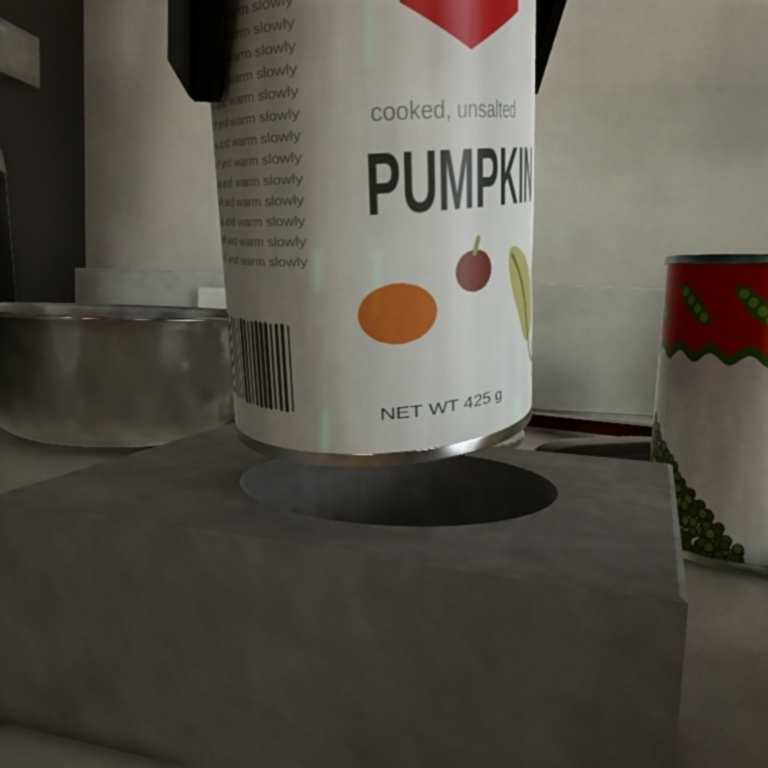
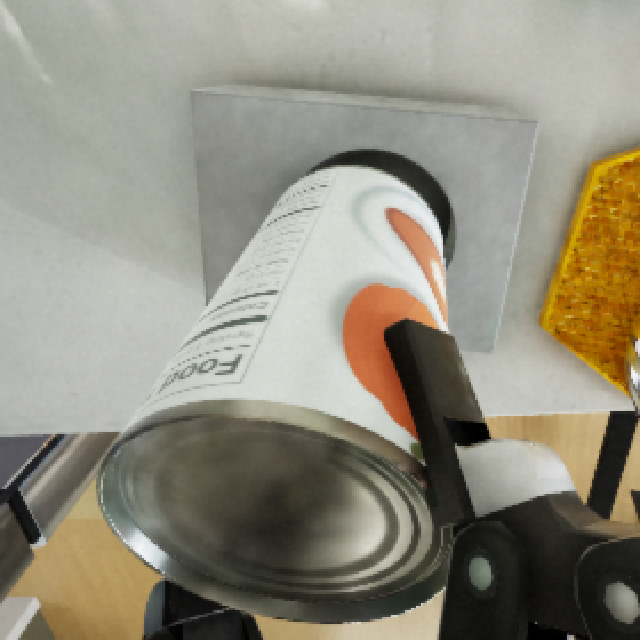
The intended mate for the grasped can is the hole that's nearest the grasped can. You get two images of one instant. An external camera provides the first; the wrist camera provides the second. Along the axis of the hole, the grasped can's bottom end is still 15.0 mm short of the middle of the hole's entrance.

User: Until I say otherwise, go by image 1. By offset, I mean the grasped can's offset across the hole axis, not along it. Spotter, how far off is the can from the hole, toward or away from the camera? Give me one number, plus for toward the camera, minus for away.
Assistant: -2 mm
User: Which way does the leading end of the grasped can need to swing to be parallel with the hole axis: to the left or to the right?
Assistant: left
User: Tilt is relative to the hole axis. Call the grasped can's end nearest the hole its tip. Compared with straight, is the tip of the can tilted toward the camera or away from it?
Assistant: The tip is tilted 7° away from the camera.
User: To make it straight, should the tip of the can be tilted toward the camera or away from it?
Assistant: The tip should be tilted 7° toward the camera.
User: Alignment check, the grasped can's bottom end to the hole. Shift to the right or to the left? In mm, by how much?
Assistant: right, 4 mm
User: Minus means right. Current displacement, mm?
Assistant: 4 mm
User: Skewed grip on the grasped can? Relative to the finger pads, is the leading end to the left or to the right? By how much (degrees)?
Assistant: left, 1 degree
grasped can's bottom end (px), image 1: [383, 418]
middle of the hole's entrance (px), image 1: [398, 480]
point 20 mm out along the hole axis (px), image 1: [401, 401]
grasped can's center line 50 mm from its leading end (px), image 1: [375, 215]
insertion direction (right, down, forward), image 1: [-0.04, 0.99, 0.12]
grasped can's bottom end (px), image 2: [355, 247]
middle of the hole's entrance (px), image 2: [369, 237]
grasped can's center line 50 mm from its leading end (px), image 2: [332, 328]
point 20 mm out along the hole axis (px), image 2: [365, 255]
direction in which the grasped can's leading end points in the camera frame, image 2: [0.08, -0.48, 0.87]
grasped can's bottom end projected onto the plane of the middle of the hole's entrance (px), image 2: [358, 234]
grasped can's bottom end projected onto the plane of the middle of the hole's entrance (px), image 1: [381, 477]
